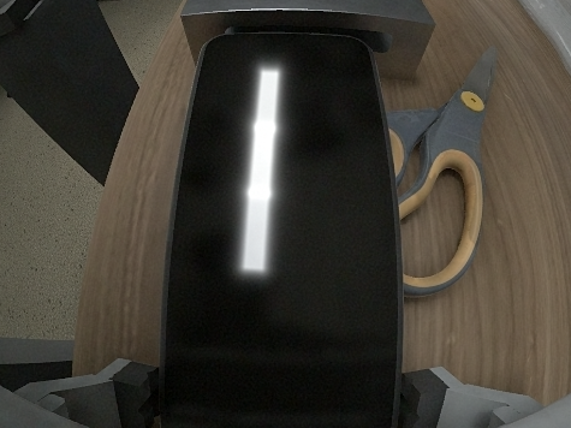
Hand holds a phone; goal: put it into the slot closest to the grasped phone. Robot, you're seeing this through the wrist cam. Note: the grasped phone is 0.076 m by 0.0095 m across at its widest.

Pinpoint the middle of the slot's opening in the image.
x=310, y=37
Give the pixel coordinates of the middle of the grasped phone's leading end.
x=287, y=37
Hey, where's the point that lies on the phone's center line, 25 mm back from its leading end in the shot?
x=287, y=76
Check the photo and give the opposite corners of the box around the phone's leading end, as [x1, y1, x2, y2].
[217, 30, 355, 46]
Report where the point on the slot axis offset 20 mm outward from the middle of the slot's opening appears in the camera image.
x=312, y=64
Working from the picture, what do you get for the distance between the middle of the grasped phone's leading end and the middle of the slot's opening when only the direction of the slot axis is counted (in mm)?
3.4
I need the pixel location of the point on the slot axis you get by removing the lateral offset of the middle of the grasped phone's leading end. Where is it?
x=310, y=41
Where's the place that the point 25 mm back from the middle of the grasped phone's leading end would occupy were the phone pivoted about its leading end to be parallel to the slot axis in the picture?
x=287, y=73
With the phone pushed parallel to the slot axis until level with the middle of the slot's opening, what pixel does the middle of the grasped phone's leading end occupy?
x=287, y=32
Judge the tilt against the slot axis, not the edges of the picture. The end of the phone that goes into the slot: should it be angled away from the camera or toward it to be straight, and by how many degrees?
Away from the camera, 5°
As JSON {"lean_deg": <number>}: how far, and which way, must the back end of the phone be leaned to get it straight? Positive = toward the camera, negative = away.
{"lean_deg": 5}
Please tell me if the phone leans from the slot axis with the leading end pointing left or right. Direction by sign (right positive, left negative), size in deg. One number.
0
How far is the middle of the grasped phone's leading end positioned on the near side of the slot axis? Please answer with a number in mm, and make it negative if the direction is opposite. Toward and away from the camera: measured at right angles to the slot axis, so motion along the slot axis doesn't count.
2.9
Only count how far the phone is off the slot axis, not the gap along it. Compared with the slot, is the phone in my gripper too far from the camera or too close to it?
It's too close to the camera.
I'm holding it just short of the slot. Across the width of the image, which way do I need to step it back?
To the right.
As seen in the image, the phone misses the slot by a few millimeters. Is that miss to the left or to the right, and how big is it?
To the left, 10.4 mm
